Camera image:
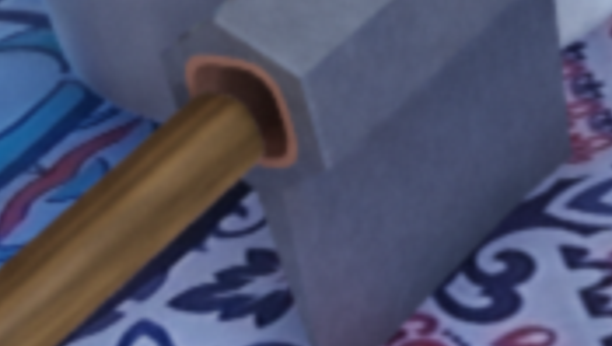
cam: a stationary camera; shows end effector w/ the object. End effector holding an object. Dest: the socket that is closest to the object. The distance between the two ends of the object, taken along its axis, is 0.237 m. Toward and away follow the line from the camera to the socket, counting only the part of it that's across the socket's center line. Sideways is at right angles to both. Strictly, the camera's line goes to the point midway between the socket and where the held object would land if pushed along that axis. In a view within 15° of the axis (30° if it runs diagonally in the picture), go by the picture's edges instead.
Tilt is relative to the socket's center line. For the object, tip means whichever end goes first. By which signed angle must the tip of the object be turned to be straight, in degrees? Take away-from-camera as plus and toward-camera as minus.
+10°
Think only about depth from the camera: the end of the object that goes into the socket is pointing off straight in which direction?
Toward the camera
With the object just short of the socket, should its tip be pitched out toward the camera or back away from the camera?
Back away from the camera
